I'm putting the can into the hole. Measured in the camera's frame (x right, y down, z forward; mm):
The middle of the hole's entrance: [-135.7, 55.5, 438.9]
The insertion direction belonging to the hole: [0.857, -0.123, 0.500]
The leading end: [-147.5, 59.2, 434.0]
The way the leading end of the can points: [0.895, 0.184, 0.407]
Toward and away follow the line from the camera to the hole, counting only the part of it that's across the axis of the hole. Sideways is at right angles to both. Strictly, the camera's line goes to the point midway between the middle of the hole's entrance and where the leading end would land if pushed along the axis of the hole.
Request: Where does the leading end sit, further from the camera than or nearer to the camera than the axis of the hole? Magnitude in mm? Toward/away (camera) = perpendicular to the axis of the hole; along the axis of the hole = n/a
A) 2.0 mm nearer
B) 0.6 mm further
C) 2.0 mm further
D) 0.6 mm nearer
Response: C
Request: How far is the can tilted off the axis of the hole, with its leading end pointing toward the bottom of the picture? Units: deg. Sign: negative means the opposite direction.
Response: 18
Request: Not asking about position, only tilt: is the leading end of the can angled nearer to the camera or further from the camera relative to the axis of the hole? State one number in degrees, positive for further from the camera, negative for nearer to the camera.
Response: -3
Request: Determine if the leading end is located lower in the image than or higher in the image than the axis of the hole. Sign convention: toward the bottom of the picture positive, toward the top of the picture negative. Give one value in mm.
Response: 1.9
